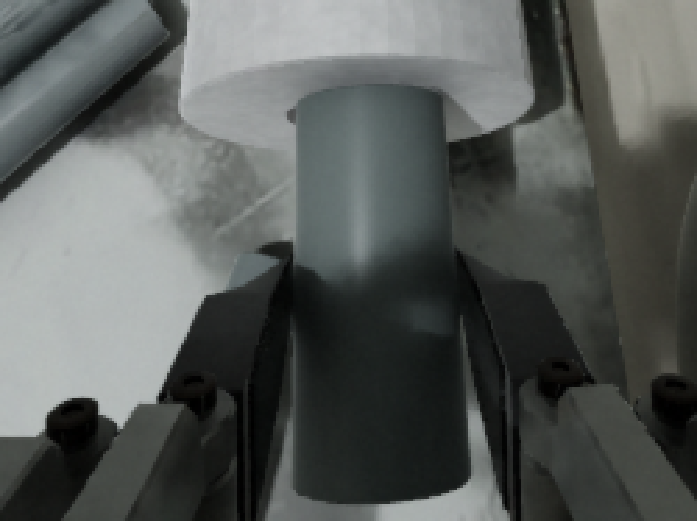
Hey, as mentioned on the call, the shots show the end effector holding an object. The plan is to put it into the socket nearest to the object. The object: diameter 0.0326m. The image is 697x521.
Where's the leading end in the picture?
[370, 101]
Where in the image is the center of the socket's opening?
[359, 114]
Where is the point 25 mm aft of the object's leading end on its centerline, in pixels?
[373, 222]
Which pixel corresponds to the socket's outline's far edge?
[360, 132]
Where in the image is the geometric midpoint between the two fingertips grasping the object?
[374, 261]
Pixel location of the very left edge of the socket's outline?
[286, 117]
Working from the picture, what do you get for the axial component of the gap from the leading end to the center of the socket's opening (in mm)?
1.3
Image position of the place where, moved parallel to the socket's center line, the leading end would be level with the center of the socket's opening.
[369, 95]
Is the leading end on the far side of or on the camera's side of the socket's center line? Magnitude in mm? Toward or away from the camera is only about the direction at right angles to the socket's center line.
Unclear from this view: somewhere between 22.0 mm to the camera's side and 10.0 mm to the camera's side. A closer look or another angle would help.
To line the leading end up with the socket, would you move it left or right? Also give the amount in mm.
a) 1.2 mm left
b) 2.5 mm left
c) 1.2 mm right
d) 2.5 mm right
b
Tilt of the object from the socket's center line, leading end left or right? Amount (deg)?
0°
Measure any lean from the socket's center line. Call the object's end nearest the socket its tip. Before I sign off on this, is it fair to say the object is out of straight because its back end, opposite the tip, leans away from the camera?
Yes
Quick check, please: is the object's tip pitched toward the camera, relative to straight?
Yes
